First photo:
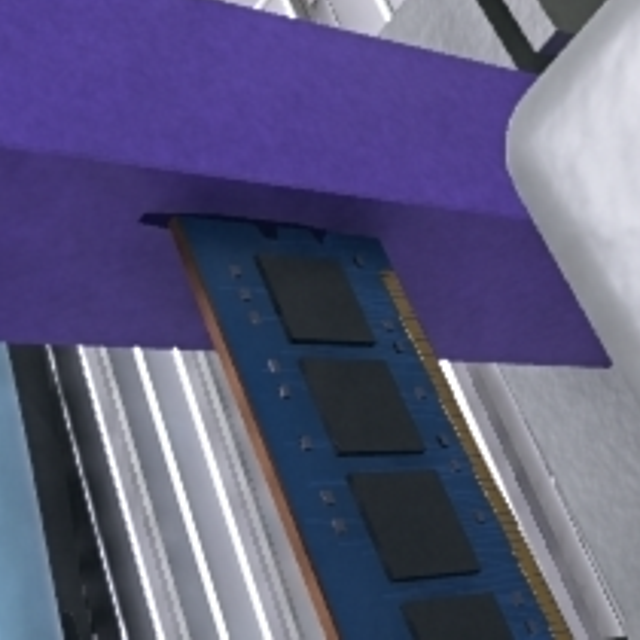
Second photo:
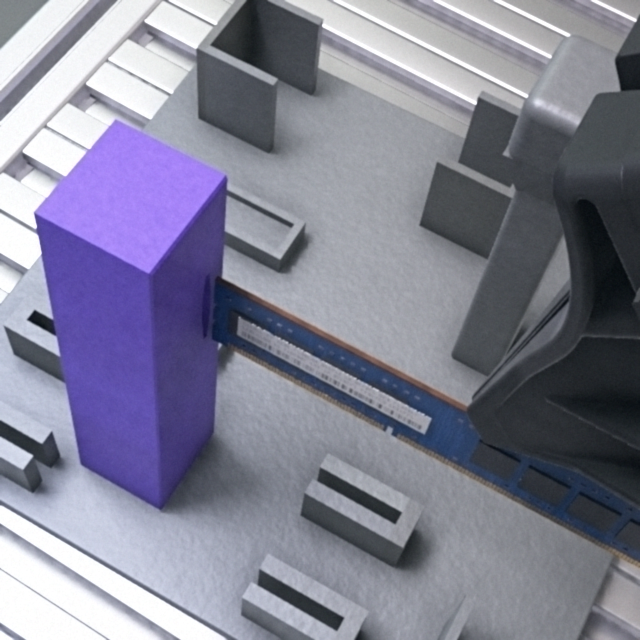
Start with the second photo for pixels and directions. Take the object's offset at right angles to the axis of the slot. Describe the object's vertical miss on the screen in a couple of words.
Too far up
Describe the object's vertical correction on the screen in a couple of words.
Move it down
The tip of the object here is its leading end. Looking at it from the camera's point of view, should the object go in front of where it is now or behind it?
front
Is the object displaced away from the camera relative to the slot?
Yes
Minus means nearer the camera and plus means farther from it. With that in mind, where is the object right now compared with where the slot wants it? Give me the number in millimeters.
+3 mm
